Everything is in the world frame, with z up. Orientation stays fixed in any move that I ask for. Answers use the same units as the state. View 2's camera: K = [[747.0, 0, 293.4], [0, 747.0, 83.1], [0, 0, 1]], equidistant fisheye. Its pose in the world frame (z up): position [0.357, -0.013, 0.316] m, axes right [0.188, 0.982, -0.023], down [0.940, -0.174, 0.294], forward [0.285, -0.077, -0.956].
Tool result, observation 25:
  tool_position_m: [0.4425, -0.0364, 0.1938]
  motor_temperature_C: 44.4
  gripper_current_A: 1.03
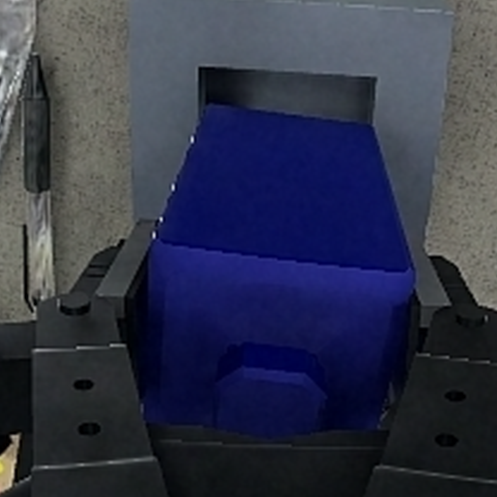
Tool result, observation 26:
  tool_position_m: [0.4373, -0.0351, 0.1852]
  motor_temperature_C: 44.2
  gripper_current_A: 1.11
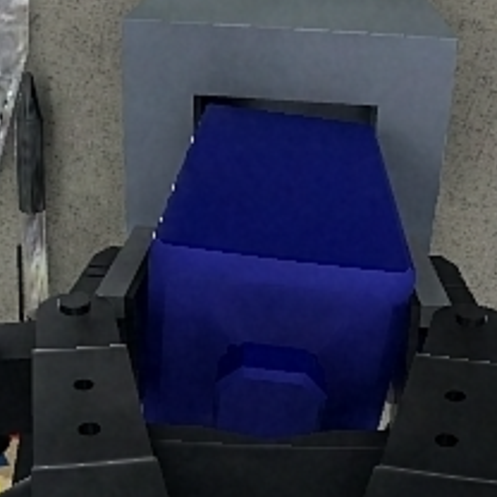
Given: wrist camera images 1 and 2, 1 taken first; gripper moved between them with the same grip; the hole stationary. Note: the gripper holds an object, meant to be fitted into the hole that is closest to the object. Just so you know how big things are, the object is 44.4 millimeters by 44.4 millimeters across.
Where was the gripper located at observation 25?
[0.4425, -0.0364, 0.1938]
